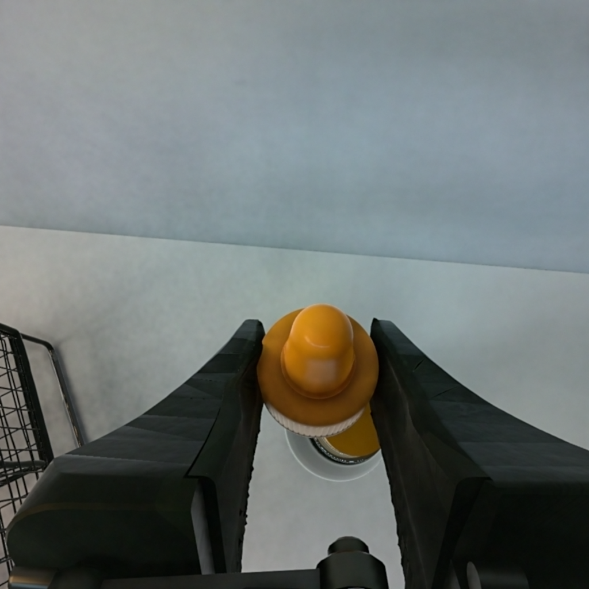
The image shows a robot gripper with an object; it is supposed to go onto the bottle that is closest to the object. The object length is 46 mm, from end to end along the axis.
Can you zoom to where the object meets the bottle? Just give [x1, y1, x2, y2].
[200, 260, 450, 510]
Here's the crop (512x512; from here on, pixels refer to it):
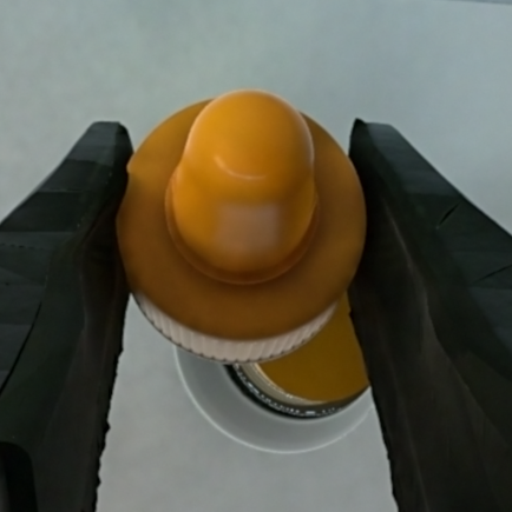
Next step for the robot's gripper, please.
Tilt the object's rear end 5° toward the bottom of the picture, pivoting on its leading end. Move the object 15.5 mm to the right and 9.5 mm toward the bottom of the picture. Then slide it straight on.
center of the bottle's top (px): (318, 323)
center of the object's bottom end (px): (235, 244)
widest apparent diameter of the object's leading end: 230 px
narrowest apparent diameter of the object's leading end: 225 px
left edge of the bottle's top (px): (244, 323)
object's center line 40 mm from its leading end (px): (252, 157)
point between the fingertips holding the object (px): (236, 176)
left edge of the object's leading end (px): (122, 244)
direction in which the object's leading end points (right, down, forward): [0.01, 0.40, 0.92]
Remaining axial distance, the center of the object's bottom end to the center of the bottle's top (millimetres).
Unclear when looking along the axis: roughly 24 to 41 mm. A side view would help.
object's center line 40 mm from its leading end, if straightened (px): (252, 192)
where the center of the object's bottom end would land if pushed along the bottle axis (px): (228, 268)
